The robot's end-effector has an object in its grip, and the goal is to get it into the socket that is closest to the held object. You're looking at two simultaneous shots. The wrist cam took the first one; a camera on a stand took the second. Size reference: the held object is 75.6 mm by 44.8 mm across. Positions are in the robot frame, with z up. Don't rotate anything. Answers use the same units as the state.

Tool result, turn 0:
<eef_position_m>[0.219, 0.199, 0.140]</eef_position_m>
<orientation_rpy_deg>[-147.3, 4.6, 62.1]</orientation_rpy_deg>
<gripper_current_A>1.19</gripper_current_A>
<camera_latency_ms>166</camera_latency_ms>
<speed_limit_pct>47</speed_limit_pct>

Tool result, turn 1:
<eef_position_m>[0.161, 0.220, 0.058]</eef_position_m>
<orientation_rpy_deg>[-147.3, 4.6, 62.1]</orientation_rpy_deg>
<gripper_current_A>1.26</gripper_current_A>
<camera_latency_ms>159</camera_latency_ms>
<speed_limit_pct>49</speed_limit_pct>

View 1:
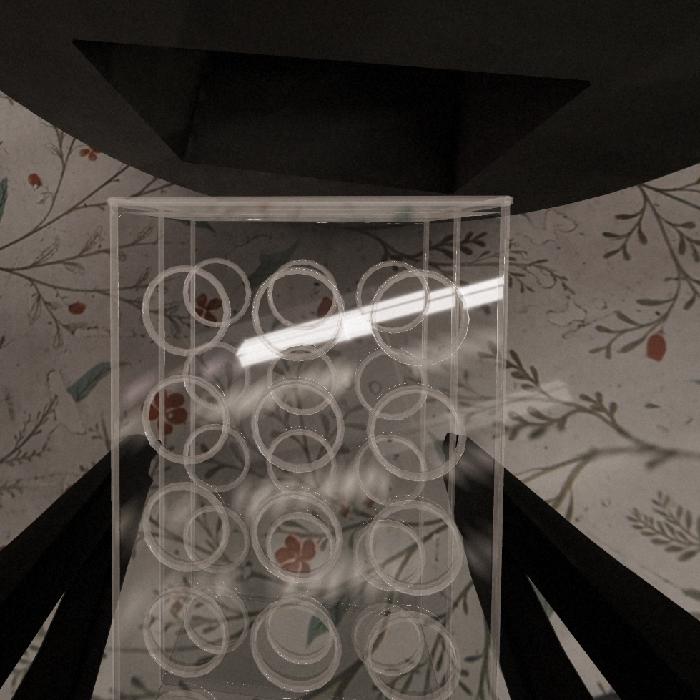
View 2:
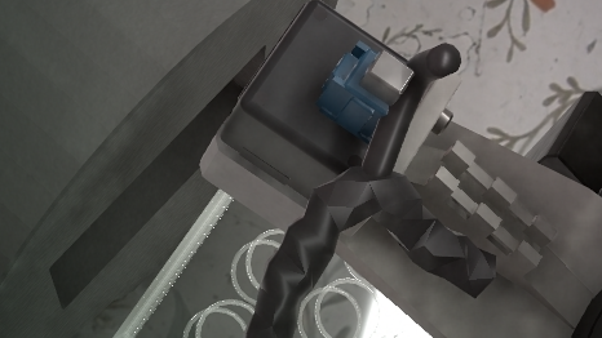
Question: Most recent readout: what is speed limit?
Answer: 49%

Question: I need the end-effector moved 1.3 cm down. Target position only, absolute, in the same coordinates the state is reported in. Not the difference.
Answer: [0.161, 0.220, 0.045]
